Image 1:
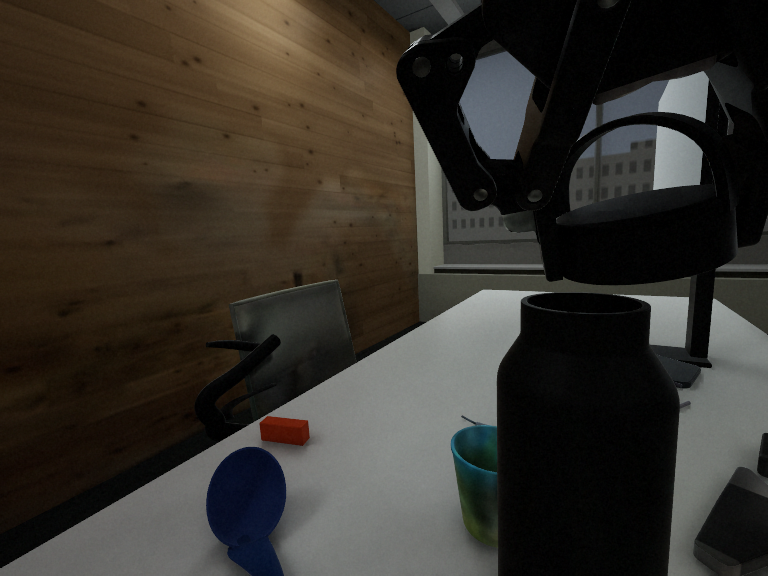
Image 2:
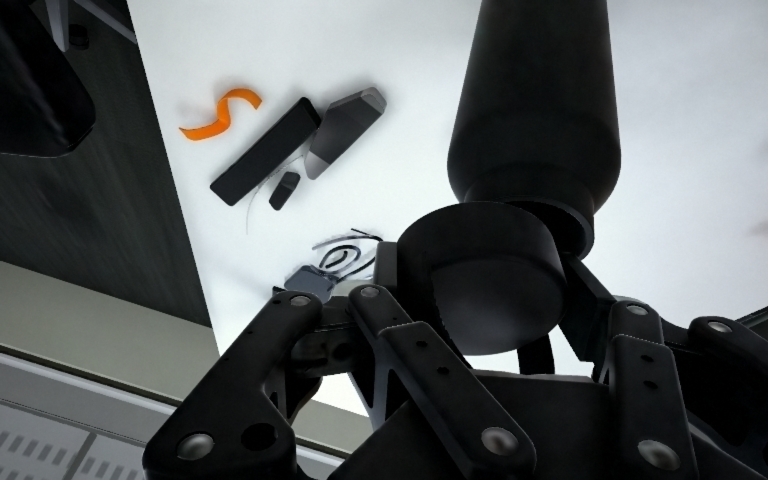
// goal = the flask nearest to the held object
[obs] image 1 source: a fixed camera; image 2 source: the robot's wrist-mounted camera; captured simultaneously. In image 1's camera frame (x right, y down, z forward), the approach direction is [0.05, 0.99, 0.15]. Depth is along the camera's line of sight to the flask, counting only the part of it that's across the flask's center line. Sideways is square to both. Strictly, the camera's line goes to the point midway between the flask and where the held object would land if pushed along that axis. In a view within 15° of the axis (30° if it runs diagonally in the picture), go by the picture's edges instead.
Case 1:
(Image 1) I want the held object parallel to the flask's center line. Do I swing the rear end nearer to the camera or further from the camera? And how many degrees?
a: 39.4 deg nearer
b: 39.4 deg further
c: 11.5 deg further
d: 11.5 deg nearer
c
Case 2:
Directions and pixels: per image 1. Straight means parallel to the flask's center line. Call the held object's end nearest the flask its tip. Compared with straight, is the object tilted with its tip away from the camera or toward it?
It's tilted with its tip away from the camera.
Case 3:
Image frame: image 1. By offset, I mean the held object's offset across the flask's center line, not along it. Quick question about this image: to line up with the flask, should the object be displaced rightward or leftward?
It should be displaced leftward.
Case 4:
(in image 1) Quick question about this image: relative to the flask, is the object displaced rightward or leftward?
It's displaced rightward.
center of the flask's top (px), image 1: [580, 301]
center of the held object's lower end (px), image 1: [637, 260]
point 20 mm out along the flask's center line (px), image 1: [582, 258]
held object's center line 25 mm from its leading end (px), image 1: [630, 201]
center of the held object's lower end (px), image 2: [471, 260]
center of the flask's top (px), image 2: [523, 239]
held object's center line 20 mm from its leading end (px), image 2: [477, 304]
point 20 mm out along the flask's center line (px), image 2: [520, 281]
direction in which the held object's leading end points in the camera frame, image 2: [0.04, -0.71, 0.70]
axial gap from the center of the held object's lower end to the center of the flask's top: 19 mm
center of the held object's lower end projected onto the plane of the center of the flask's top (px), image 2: [477, 222]
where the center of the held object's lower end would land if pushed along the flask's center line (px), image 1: [635, 304]
